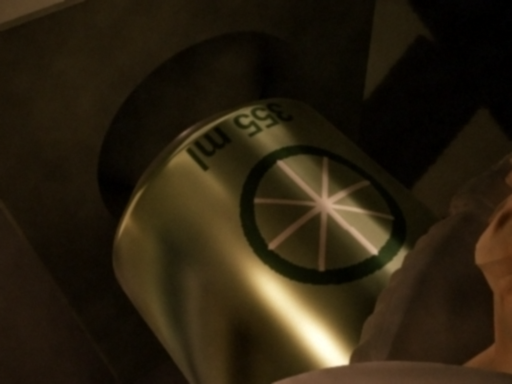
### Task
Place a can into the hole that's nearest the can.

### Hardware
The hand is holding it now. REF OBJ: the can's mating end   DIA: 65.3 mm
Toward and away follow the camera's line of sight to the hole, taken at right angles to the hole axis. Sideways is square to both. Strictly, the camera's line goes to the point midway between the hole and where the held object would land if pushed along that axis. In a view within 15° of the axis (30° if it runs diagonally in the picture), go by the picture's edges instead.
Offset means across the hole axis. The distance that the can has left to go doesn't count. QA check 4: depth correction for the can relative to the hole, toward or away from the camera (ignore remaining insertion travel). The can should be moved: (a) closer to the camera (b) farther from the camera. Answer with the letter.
b
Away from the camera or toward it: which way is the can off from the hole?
toward
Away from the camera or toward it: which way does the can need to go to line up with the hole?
away
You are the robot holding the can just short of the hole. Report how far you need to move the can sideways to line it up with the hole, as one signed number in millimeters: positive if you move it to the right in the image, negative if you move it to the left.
+8.5 mm
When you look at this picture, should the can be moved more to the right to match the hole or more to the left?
right
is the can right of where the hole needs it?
no
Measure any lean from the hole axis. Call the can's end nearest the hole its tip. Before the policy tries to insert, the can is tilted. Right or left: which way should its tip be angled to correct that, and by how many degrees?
Right, 3 degrees
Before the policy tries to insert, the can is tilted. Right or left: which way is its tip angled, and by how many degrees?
Left, 3 degrees
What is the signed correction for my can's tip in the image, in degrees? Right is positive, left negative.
3°
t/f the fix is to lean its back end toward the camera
true
